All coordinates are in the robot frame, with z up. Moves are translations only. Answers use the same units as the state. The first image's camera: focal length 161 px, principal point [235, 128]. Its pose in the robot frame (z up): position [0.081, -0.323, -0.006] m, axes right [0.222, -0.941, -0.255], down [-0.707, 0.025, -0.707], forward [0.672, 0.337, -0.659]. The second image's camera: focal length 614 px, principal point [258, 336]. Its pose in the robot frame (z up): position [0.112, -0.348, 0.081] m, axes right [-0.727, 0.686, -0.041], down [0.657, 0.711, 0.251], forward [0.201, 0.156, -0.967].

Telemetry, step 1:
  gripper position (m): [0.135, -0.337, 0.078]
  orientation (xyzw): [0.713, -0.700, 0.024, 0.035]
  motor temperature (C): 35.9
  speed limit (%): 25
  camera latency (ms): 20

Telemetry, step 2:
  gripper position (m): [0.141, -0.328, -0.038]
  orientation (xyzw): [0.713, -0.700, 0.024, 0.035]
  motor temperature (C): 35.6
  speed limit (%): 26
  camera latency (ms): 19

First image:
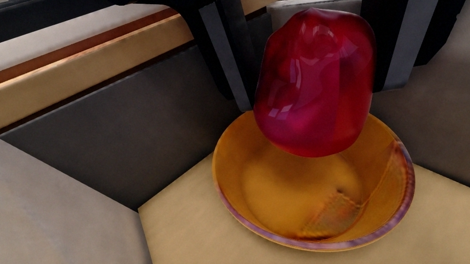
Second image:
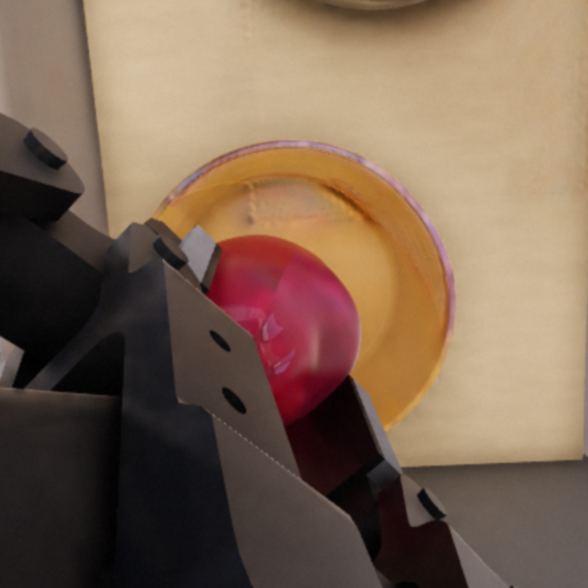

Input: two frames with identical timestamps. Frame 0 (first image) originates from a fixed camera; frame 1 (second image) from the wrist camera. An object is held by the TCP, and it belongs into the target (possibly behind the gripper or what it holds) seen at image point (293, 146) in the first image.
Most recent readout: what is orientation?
[0.713, -0.700, 0.024, 0.035]

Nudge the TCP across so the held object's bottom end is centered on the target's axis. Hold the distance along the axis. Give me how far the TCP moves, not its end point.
[-0.006, 0.005, 0.000]
